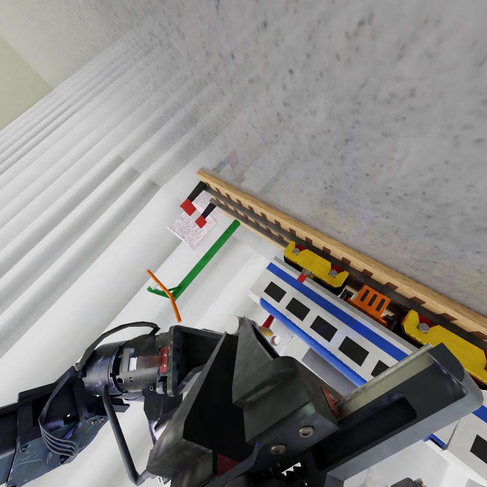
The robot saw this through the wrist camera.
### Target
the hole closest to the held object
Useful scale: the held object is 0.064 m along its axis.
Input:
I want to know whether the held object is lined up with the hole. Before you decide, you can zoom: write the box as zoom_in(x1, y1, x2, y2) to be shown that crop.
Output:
zoom_in(220, 300, 320, 400)
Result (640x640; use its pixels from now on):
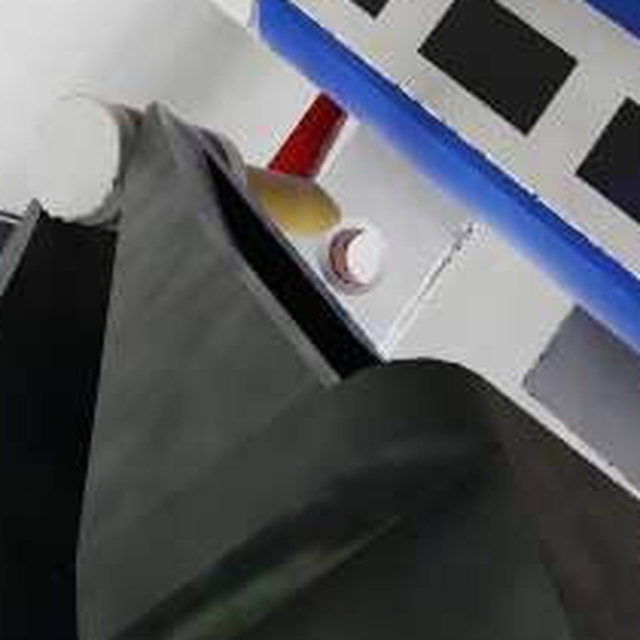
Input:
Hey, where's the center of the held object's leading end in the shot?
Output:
(332, 215)
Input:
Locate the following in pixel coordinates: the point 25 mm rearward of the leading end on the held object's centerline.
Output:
(245, 195)
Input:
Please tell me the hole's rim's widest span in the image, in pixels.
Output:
69 px
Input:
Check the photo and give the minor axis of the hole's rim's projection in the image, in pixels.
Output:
61 px
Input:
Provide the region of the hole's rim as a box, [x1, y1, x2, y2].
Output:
[320, 222, 384, 291]
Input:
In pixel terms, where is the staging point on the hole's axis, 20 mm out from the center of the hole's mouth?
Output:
(336, 251)
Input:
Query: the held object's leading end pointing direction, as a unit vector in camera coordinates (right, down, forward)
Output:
[0.58, 0.42, 0.70]
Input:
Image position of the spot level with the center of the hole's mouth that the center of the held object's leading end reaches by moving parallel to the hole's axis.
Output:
(346, 222)
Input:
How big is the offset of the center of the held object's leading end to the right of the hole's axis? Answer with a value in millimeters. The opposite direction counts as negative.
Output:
-1
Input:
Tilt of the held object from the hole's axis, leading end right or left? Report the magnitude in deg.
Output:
right, 21°
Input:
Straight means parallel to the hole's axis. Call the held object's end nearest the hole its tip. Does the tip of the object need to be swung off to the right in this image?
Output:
No.
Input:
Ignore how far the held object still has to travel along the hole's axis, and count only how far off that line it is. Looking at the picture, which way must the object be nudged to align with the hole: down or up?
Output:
Down
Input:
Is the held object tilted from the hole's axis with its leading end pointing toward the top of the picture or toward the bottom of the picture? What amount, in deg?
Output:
down, 3°
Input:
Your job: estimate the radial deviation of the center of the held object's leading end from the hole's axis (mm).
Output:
5 mm
